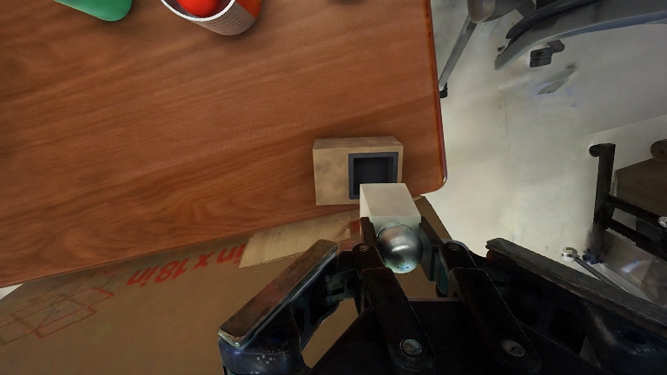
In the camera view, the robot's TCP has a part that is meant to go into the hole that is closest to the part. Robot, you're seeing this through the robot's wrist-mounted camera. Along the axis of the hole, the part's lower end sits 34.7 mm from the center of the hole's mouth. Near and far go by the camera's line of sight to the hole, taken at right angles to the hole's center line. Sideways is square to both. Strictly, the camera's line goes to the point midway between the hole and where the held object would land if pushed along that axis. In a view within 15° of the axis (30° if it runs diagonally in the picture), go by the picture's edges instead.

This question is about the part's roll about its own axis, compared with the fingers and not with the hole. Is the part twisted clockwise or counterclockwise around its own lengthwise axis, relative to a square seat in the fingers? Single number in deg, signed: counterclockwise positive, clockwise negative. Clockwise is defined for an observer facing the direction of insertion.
0
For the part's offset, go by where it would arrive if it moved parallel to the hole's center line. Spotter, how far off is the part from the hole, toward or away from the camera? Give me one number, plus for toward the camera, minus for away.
-12 mm
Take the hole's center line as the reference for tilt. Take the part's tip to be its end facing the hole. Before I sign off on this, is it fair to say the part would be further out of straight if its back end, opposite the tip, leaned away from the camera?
No
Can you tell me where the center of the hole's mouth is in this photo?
(373, 176)
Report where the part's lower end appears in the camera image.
(381, 204)
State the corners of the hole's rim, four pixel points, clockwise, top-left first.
(353, 157), (393, 156), (391, 193), (353, 195)
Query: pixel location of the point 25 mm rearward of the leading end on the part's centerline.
(386, 216)
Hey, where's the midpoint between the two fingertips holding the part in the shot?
(391, 230)
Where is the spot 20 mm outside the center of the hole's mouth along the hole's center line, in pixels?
(376, 184)
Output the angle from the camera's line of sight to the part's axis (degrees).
23
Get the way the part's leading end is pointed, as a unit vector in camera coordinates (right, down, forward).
[0.04, -0.30, 0.95]
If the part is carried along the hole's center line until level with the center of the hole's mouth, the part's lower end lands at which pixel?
(375, 188)
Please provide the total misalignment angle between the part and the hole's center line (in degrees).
4
